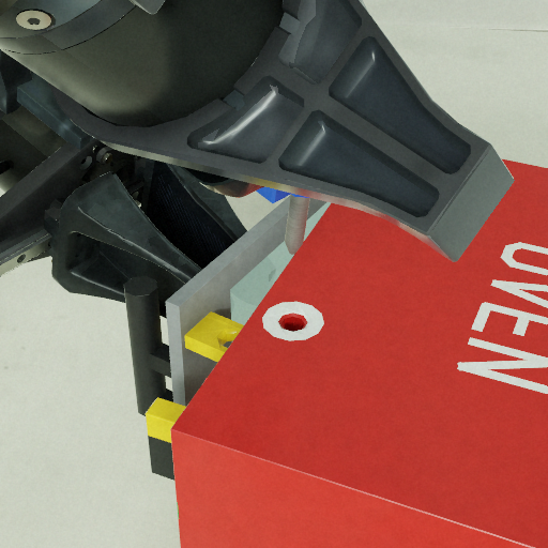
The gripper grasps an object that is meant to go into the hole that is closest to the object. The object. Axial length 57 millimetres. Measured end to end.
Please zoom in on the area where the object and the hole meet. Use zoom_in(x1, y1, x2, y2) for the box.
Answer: zoom_in(210, 170, 410, 370)
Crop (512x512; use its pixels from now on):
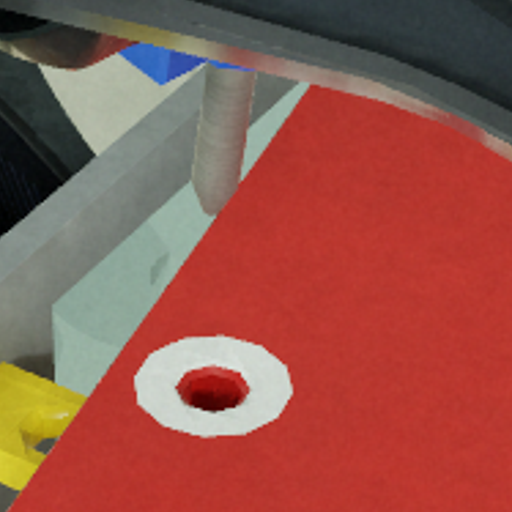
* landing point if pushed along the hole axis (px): [208, 363]
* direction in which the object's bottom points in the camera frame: [-0.10, 0.72, 0.68]

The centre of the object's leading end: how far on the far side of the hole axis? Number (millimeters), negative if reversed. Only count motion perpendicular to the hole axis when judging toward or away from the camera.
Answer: 4.4

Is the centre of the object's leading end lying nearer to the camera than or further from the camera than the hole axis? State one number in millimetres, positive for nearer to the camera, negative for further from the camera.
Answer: -4.4

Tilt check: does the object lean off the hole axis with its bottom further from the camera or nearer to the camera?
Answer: further

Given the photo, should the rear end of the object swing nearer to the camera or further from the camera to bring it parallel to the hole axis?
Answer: further
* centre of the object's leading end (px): [210, 211]
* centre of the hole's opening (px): [213, 385]
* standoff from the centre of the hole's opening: 24.5 mm

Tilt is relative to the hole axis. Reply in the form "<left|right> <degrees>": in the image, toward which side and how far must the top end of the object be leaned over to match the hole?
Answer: left 5
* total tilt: 9°
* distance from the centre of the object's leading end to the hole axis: 4.4 mm
